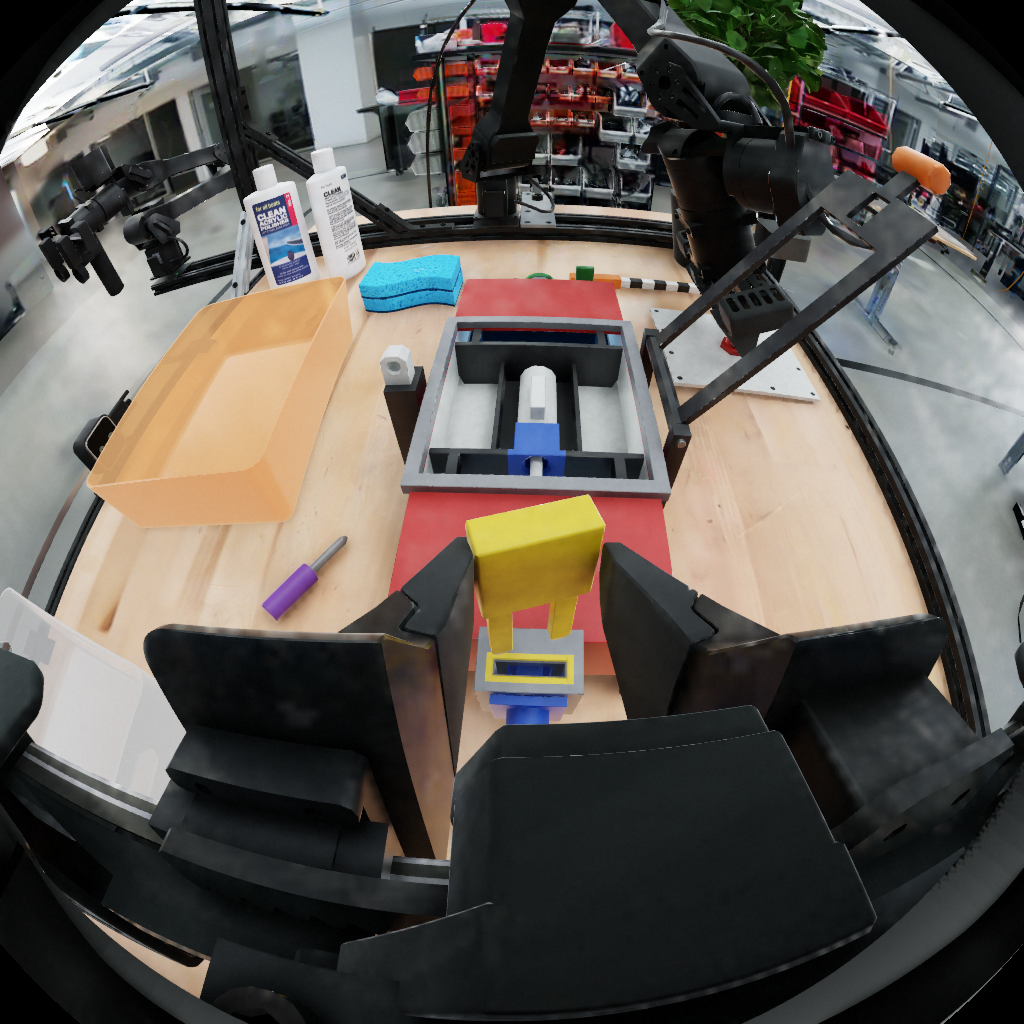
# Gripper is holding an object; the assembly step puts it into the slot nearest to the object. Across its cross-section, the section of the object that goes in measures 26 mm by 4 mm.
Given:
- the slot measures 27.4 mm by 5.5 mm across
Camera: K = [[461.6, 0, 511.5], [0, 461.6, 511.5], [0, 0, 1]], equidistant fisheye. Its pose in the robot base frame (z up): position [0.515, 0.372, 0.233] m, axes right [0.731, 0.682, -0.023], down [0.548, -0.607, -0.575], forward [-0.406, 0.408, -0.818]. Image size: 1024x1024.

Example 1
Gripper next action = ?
Tilt the object's top 7° nearer to the camera, pivoting on its lower end. Turn it 19° clockwise, as seen from its top. Then push it straight in.
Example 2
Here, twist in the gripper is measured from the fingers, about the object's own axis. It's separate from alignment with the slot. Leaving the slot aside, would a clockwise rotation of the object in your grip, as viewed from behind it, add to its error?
No
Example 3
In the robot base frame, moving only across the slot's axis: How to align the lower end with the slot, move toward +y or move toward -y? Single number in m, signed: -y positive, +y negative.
0.000
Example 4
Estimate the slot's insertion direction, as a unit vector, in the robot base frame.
[0.00, 0.00, -1.00]
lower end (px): x=530, y=644
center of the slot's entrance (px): x=529, y=668
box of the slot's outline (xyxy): [492, 658, 566, 677]
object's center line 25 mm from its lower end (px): x=532, y=605
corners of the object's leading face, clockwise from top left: x=492, y=650, x=564, y=631, x=566, y=638, x=494, y=657
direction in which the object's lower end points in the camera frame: [0.01, 0.67, 0.74]
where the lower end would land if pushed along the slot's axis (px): x=529, y=668
